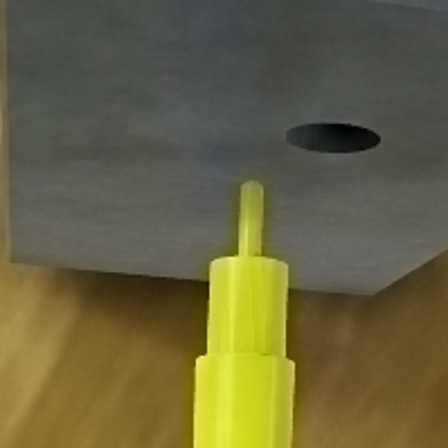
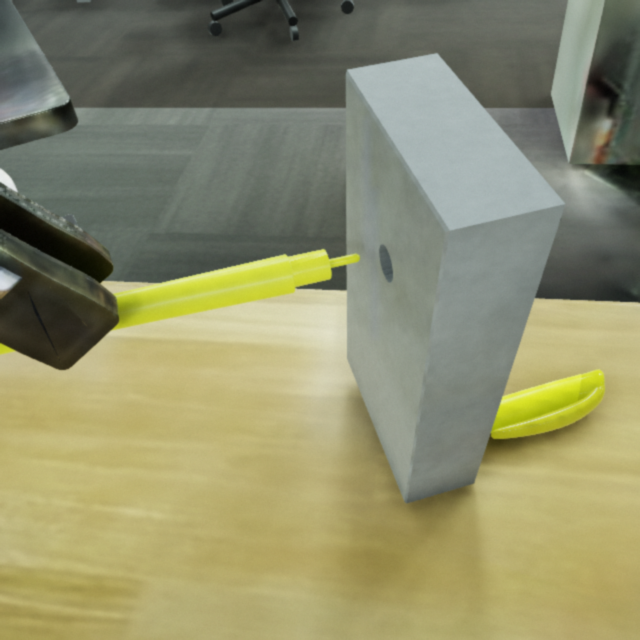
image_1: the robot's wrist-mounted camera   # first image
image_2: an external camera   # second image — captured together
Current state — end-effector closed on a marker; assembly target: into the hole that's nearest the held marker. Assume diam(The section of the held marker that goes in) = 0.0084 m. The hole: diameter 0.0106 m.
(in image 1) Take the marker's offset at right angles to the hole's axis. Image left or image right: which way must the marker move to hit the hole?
Image right
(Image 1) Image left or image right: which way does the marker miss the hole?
Image left
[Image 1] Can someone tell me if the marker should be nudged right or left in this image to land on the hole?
It should be nudged right.
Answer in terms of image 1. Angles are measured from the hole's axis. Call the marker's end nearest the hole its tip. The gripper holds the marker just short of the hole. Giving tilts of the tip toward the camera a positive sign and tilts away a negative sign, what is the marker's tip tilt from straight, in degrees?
-1.6°
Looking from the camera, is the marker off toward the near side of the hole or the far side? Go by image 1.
Far side
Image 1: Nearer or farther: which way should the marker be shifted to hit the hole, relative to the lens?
Nearer
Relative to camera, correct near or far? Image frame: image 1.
Near
